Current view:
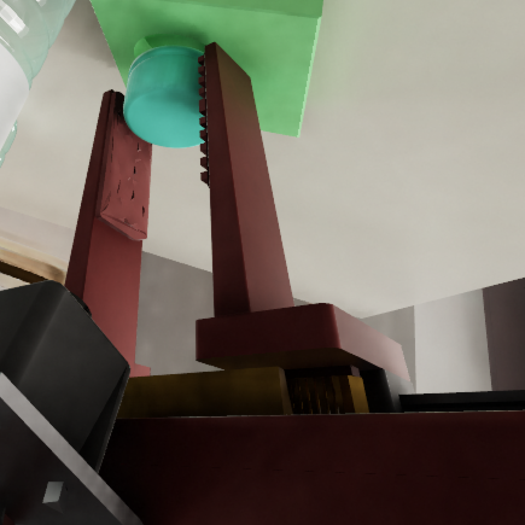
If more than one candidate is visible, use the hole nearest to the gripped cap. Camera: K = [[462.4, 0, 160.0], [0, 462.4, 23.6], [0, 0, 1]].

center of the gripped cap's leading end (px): [176, 80]
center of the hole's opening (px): [180, 63]
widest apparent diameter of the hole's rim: 97 px
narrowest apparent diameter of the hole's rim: 50 px
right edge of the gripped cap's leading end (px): [222, 89]
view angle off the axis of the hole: 59 deg
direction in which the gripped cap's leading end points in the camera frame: [0.10, -0.64, 0.76]
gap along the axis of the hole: 6.8 mm
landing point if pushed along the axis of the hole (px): [181, 64]
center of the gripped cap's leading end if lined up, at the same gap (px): [175, 79]
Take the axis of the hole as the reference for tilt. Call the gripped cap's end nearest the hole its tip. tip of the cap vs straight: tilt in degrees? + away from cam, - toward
+15°
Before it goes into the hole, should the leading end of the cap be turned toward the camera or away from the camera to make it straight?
toward
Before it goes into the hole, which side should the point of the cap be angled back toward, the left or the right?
It should be angled back toward the right.
